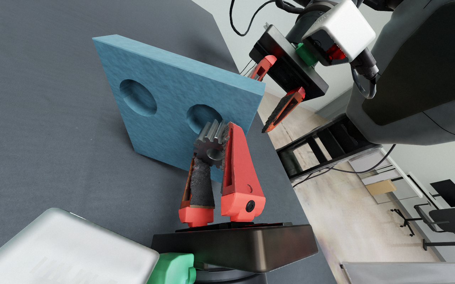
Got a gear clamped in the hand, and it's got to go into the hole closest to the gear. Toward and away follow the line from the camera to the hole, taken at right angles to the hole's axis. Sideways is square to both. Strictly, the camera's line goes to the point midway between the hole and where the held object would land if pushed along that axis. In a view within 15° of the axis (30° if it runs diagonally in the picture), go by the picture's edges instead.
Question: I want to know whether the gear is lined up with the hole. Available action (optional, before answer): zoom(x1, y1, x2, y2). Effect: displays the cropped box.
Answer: zoom(180, 40, 320, 180)
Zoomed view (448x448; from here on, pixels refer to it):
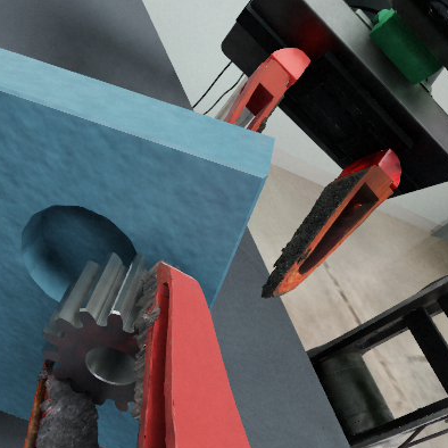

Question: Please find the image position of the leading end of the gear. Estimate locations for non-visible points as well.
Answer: (135, 307)

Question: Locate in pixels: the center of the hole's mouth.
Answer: (80, 264)

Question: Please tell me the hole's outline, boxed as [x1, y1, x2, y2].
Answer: [21, 205, 141, 313]

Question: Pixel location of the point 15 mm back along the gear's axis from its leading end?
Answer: (122, 340)

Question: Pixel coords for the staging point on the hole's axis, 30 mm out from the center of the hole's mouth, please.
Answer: (41, 322)

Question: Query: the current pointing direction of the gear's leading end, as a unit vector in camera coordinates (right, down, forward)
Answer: [0.22, -0.68, 0.70]

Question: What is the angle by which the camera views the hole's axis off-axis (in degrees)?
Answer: 42

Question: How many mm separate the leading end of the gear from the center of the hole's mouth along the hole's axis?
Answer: 10.3 mm

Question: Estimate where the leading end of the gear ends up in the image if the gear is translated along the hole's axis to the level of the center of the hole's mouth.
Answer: (143, 288)

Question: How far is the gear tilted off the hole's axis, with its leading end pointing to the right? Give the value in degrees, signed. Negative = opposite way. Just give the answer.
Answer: -3

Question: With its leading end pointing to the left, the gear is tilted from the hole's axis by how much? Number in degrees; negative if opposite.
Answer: 3

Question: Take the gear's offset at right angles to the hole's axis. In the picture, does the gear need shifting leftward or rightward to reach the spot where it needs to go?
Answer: It needs shifting leftward.
